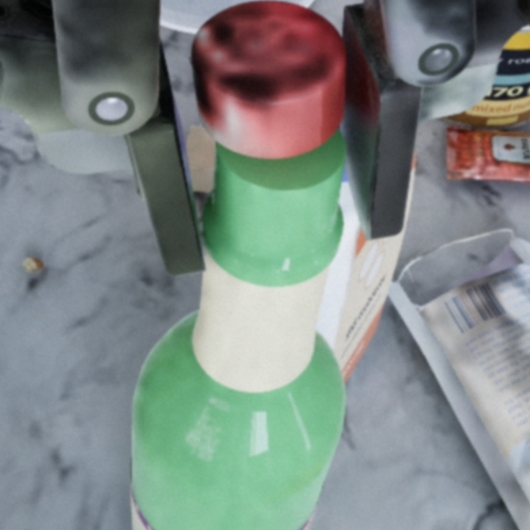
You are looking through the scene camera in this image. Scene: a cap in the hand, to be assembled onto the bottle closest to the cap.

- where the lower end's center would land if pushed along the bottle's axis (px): (271, 109)
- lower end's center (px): (271, 105)
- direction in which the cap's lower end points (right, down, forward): [-0.07, 0.64, 0.77]
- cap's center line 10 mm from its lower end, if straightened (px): (274, 58)
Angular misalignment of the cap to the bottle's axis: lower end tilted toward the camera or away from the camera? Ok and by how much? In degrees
3° away
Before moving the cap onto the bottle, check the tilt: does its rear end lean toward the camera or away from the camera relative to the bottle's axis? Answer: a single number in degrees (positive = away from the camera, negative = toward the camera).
-3
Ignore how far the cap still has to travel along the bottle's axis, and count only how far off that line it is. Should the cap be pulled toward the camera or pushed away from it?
pulled
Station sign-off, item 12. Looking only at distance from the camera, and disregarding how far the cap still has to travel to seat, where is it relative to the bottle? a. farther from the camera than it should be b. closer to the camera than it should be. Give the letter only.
a
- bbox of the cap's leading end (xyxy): [197, 56, 343, 159]
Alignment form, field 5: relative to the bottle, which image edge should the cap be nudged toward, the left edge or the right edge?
Right edge
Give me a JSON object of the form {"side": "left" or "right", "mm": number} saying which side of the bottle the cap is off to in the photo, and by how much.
{"side": "left", "mm": 2.2}
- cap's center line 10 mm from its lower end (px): (270, 60)
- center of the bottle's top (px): (281, 142)
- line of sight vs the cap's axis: 45°
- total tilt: 4°
